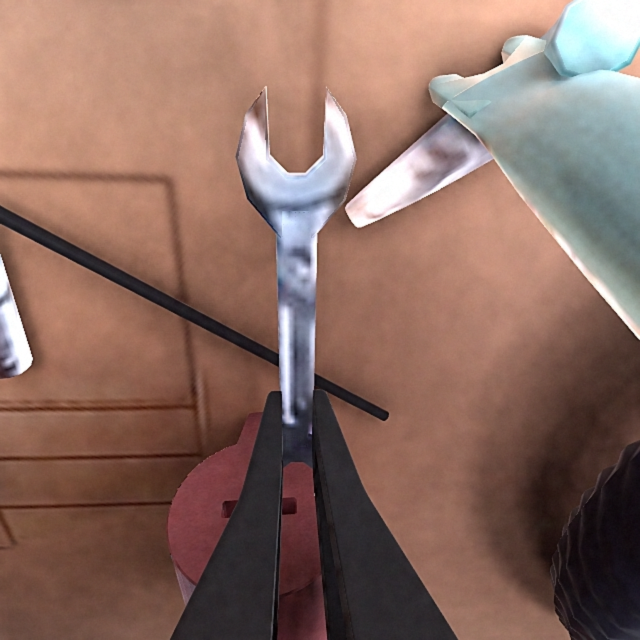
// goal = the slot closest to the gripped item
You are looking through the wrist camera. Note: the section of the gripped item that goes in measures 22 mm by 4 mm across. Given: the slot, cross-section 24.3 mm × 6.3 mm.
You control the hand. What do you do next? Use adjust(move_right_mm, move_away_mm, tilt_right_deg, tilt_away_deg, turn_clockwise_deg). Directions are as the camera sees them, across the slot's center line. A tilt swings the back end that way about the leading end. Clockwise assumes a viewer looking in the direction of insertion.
adjust(-12.2, 3.9, -1, -3, -2)
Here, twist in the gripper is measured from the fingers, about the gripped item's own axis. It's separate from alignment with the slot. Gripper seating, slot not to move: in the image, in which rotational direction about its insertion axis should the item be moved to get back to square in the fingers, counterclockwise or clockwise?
Counterclockwise
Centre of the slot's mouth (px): [259, 507]
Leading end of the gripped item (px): [297, 491]
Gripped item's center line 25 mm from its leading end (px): [297, 432]
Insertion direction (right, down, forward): [-0.01, 0.83, 0.55]
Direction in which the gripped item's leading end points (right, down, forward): [-0.02, 0.86, 0.52]
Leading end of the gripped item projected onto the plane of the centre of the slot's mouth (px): [297, 514]
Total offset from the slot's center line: 13 mm
